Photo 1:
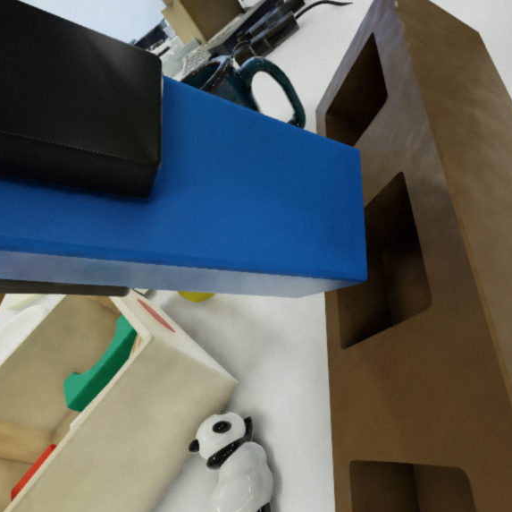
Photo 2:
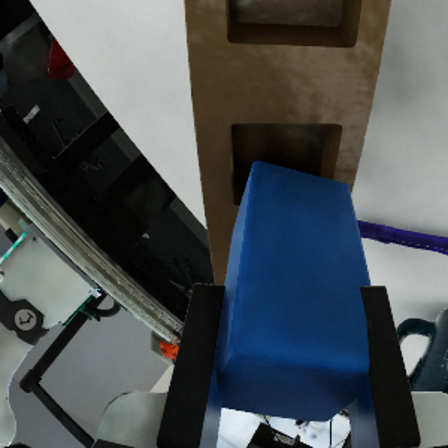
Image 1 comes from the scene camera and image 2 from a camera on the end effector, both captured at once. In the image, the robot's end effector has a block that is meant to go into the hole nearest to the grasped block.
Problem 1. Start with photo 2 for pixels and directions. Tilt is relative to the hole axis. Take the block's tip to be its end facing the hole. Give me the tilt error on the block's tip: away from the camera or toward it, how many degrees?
Away from the camera, 8.4°

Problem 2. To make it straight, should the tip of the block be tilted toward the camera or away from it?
The tip should be tilted 8.4° toward the camera.

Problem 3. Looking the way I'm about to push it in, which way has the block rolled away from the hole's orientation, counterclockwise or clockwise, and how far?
Clockwise, 14.0°.

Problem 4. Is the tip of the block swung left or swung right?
It's swung right.

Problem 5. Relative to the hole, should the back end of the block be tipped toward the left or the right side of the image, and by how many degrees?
Toward the right side, 4.2 degrees

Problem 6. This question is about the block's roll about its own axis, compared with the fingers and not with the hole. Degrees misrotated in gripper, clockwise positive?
+14.7°

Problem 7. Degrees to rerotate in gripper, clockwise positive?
-14.7°

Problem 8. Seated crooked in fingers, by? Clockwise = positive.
+14.7°

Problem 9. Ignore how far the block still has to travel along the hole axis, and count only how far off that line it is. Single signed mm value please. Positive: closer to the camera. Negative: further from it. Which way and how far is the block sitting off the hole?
-7.5
